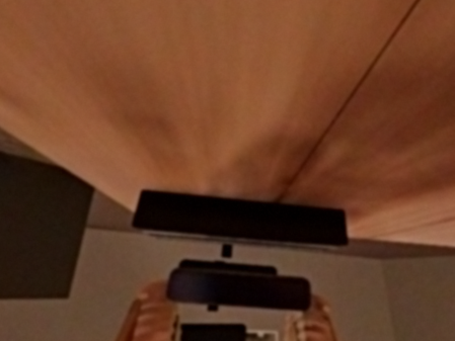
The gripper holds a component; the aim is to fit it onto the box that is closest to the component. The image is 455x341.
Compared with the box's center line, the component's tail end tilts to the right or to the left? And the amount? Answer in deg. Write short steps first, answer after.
Leading end at [239, 272]
10 mm back along its center line: [238, 288]
If it were straight, that would be at [238, 288]
The difference has a component of 0.1 px to the left
At about 1.5 px/mm, that's 0.1 / 1.5 = 0.1 mm
Its tail end leans asin(0.1 / 10) = 1° that way, so its leading end points to the right
Final answer: 1° left

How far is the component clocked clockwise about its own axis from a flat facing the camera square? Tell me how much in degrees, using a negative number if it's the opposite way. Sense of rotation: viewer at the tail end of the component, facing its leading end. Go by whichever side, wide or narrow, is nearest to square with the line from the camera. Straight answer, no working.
5
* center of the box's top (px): [242, 242]
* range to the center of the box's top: 17.3 cm
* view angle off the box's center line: 82°
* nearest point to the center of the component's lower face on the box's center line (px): [239, 272]
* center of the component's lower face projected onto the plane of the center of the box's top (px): [242, 236]
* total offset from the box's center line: 30.5 mm
